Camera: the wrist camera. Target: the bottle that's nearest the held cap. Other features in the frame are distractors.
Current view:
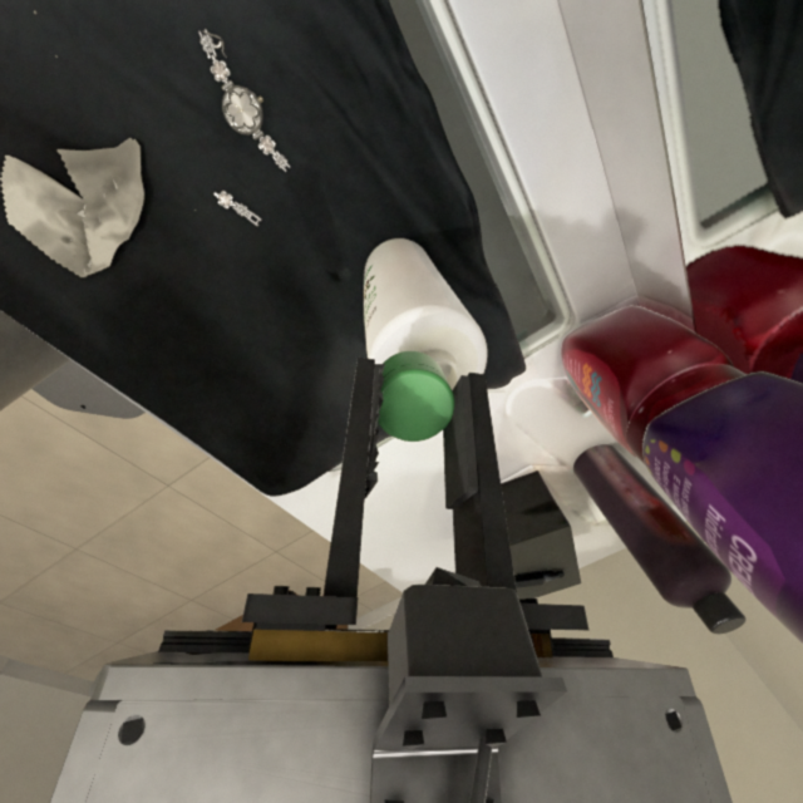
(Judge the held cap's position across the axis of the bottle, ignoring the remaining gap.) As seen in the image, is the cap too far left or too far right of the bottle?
Too far left
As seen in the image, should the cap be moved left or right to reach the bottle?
Right
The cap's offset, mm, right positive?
-13 mm
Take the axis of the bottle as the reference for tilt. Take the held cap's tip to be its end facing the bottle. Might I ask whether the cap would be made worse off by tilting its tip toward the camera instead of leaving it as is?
No
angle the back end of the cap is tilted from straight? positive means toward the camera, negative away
+9°
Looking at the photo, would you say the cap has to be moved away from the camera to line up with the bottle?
Yes
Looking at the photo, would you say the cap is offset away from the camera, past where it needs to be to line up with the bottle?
No
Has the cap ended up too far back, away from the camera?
No
